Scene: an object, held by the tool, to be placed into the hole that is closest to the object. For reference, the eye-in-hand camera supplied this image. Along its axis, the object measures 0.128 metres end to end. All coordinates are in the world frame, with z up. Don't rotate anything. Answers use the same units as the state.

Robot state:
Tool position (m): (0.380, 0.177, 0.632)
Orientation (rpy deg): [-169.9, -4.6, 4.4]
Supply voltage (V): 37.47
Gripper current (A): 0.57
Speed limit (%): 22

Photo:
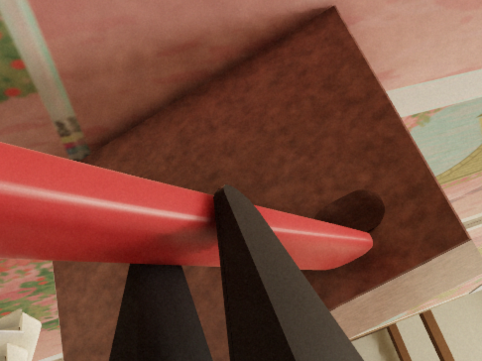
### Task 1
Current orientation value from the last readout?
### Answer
[-169.9, -4.6, 4.4]
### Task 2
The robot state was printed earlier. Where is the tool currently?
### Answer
(0.380, 0.177, 0.632)
